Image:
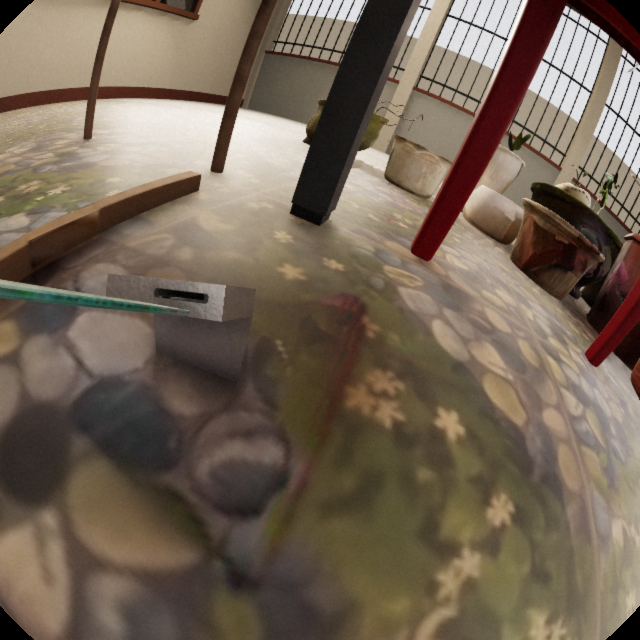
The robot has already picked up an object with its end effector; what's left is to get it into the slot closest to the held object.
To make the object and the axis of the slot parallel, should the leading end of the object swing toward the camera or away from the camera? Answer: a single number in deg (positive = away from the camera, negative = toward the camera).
-2

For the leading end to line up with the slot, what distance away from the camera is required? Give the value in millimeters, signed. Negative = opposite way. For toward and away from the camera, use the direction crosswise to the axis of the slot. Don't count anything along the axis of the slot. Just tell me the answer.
-1
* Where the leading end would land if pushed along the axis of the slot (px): (176, 309)

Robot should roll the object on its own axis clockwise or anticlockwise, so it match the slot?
anticlockwise

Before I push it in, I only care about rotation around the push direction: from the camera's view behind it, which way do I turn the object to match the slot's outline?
Counterclockwise
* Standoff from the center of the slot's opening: 3 mm
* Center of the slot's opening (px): (179, 295)

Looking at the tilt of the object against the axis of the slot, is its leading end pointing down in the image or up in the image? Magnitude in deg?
Down, 6°

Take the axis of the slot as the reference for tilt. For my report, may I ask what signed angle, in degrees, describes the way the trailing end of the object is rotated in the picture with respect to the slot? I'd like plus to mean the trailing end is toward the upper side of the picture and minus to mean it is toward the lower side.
+6°
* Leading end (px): (170, 309)
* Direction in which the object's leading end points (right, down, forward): [0.03, 0.04, 1.00]
